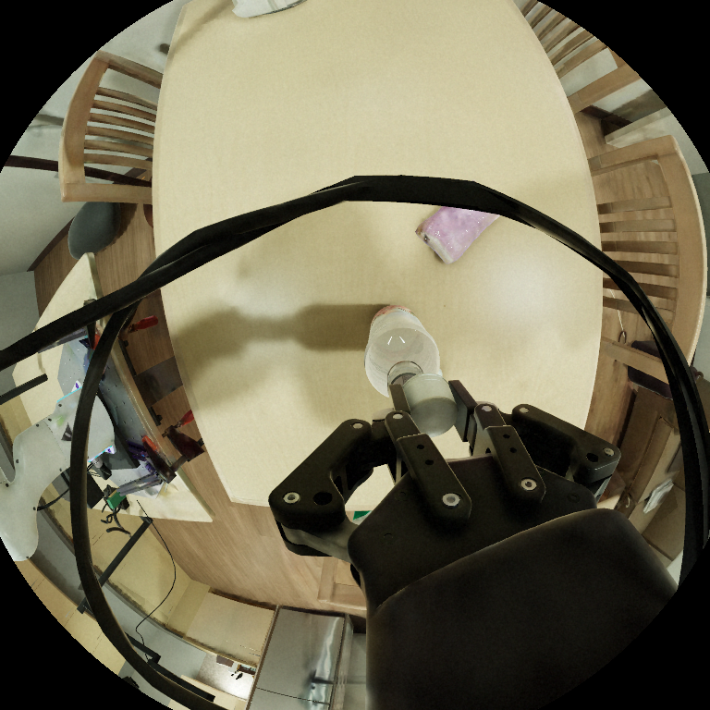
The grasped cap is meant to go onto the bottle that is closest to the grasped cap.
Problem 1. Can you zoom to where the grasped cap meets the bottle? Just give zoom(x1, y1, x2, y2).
zoom(380, 350, 480, 450)
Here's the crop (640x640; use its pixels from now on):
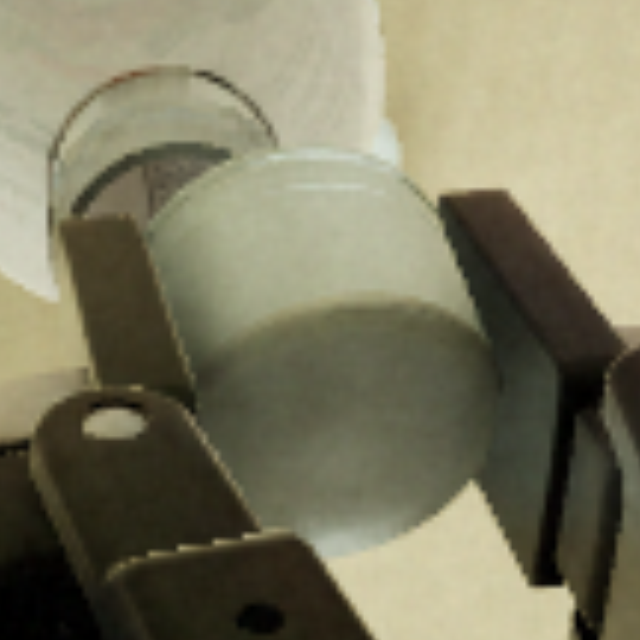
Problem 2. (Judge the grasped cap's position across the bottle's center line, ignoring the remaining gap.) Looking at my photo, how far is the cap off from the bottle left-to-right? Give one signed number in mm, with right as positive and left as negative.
+9.6 mm
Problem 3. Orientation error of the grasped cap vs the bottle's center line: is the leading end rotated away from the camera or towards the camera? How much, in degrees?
Towards, 13°
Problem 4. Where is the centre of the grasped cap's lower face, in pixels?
[286, 281]
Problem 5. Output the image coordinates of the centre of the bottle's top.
[179, 256]
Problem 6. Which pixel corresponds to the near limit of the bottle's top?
[149, 145]
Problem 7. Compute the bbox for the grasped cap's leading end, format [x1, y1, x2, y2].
[121, 140, 444, 407]
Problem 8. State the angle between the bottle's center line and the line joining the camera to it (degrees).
25°
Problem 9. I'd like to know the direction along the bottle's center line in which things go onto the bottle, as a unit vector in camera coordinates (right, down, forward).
[0.10, -0.29, 0.95]
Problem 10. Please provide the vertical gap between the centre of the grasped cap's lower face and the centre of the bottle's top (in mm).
9.8 mm
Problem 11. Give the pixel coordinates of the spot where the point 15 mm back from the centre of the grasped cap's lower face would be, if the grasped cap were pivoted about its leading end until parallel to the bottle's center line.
[308, 353]
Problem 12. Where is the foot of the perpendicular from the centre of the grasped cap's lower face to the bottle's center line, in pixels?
[188, 298]
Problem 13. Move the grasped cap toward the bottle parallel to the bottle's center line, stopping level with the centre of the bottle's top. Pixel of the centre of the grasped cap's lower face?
[272, 240]
